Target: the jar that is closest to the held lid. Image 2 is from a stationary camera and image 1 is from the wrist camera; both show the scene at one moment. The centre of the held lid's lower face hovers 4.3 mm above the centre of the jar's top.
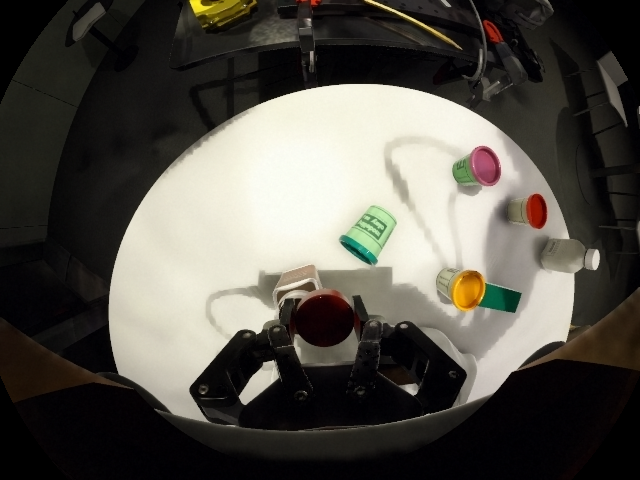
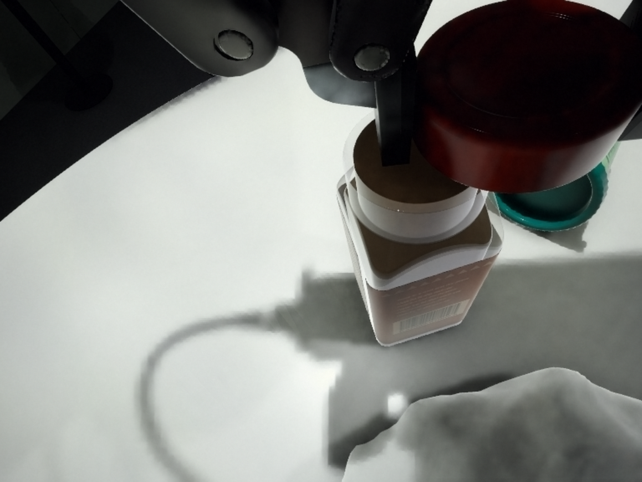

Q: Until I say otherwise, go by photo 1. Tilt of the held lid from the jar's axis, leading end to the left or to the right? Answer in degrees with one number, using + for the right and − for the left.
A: +1
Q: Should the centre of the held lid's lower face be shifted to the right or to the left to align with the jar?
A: Left
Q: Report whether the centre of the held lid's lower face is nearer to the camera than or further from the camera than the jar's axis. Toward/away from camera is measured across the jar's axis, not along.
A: Nearer
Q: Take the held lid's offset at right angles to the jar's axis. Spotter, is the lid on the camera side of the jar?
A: Yes
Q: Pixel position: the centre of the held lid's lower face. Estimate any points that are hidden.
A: (324, 314)
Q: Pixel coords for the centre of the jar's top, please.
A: (298, 317)
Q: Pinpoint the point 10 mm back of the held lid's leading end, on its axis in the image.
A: (324, 319)
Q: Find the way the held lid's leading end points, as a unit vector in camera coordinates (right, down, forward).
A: [-0.02, -0.10, 1.00]
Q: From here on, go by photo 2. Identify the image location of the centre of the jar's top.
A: (418, 149)
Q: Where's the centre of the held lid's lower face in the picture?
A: (506, 117)
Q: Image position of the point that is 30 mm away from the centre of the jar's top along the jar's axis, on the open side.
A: (426, 35)
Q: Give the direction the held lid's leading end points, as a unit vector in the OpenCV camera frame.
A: [0.19, 0.46, 0.87]
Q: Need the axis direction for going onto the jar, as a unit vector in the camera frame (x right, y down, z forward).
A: [0.17, 0.48, 0.86]
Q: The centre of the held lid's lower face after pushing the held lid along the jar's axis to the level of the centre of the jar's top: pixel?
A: (501, 130)
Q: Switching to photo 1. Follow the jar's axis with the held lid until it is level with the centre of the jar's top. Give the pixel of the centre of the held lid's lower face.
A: (324, 312)
